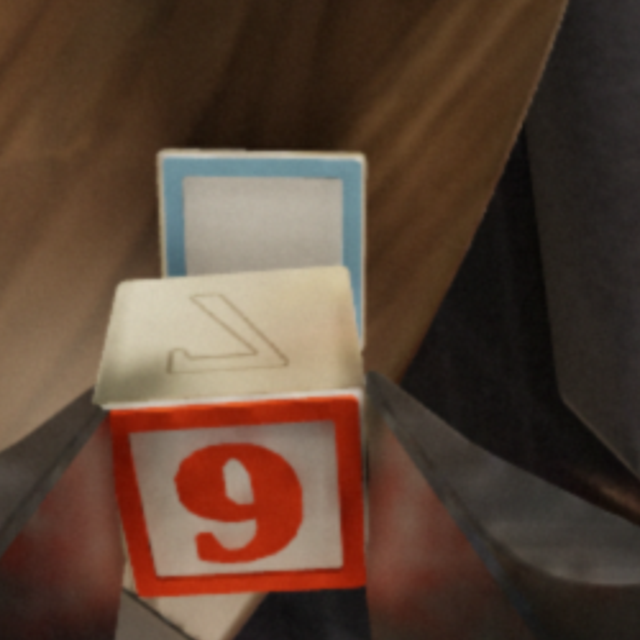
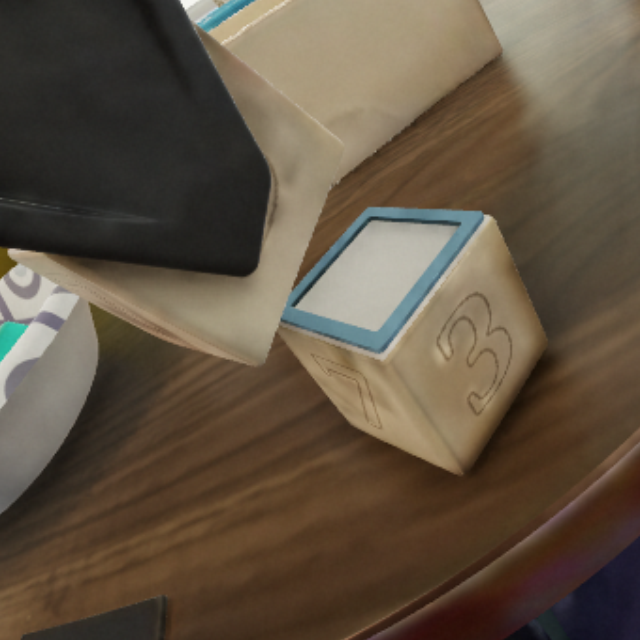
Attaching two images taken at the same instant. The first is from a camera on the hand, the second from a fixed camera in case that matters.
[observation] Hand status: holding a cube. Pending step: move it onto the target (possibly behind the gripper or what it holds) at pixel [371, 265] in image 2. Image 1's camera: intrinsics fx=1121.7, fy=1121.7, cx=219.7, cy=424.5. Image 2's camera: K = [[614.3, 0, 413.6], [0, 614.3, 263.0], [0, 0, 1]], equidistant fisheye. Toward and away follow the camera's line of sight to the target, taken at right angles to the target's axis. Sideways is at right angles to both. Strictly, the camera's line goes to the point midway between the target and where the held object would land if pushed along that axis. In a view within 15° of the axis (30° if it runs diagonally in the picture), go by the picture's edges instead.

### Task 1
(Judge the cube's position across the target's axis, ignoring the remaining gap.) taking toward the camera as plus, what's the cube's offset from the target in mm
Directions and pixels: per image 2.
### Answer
+2.5 mm
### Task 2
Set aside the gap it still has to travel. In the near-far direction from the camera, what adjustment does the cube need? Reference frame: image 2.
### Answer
Move it farther from the camera.
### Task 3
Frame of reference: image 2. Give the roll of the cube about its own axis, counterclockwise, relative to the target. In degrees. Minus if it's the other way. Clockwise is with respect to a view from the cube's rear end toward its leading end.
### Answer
5
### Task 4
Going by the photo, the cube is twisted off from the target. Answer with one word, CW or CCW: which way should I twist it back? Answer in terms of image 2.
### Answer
CW
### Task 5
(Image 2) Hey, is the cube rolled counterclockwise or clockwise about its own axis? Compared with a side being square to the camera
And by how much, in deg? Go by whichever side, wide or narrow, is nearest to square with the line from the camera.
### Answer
15° counterclockwise
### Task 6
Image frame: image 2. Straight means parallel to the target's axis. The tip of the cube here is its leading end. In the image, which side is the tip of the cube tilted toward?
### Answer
Right
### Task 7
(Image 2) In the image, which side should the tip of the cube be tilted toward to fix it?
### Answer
Left
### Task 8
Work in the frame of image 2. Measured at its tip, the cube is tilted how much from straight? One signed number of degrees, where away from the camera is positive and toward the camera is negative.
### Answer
+8°
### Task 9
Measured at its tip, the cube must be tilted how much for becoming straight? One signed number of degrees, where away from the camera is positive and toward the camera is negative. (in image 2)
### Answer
-8°
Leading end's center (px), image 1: (242, 367)
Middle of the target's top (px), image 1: (263, 255)
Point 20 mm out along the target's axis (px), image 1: (266, 276)
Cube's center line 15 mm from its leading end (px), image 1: (241, 435)
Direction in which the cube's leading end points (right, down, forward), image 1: [0.03, -0.61, 0.79]
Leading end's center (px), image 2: (248, 253)
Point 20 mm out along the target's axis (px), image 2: (300, 162)
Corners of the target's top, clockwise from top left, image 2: (367, 206), (490, 208), (378, 350), (266, 317)
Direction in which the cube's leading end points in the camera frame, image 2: [0.65, 0.42, 0.64]
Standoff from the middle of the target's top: 14.7 mm
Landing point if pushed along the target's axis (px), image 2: (307, 324)
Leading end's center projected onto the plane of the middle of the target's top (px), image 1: (242, 344)
